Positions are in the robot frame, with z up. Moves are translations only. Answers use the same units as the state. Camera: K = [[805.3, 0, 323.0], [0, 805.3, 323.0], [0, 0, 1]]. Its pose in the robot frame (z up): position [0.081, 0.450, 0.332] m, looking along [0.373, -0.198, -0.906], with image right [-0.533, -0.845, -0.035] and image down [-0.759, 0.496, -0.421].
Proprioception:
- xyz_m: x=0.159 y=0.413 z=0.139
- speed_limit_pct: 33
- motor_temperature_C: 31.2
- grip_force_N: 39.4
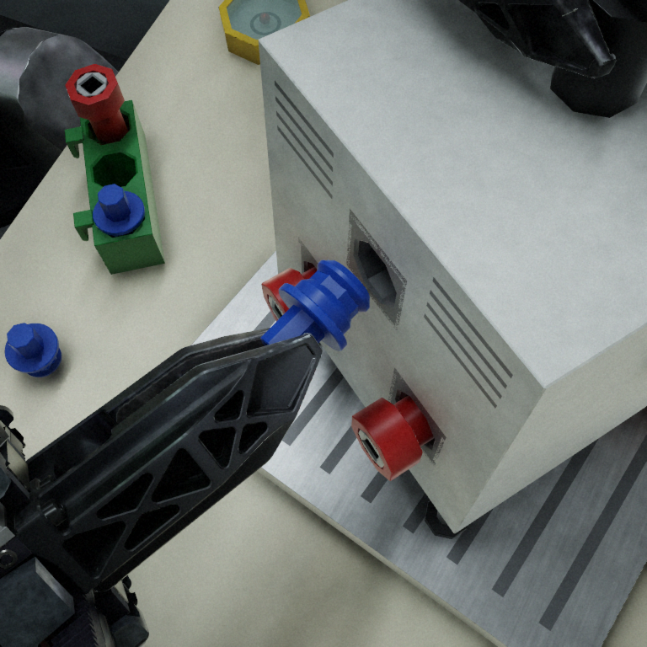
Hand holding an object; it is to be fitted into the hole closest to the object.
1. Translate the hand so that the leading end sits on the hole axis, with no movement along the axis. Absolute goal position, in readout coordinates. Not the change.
x=0.161 y=0.414 z=0.130

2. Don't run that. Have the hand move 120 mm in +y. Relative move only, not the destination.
x=0.000 y=0.120 z=0.000

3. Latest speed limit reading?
33%
